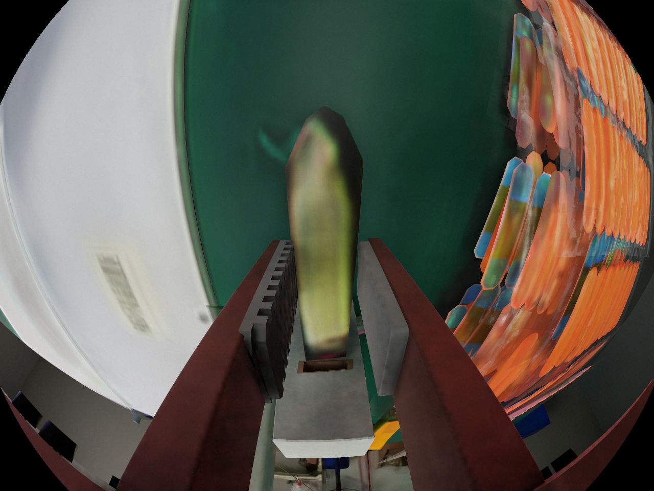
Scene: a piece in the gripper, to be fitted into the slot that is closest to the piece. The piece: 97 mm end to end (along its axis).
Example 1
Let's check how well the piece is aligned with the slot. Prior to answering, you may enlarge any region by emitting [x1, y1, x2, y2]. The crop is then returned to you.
[230, 250, 420, 440]
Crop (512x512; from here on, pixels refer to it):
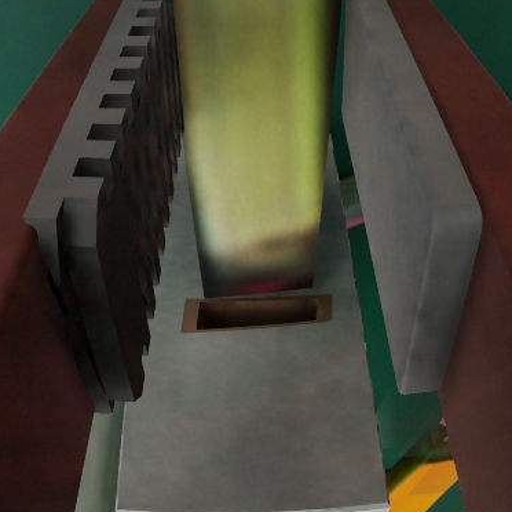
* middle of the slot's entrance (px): [258, 314]
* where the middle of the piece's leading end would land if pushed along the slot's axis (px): [259, 288]
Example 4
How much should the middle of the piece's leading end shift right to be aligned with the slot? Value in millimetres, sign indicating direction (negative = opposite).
-0.3
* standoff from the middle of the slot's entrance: 0.6 mm
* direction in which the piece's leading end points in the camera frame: [0.01, 0.86, 0.51]
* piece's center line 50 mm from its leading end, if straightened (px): [253, 36]
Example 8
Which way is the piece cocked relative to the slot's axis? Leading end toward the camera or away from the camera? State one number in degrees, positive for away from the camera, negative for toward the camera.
+1
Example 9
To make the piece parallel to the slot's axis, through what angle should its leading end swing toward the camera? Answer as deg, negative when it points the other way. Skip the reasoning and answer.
+1
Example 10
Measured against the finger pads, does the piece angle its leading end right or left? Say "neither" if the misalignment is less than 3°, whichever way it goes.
neither
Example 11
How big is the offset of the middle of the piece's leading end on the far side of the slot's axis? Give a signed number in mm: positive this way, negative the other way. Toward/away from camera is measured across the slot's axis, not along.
+5.3
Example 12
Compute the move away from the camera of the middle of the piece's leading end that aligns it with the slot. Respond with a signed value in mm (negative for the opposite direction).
-5.3
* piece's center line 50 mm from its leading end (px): [252, 40]
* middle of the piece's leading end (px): [259, 286]
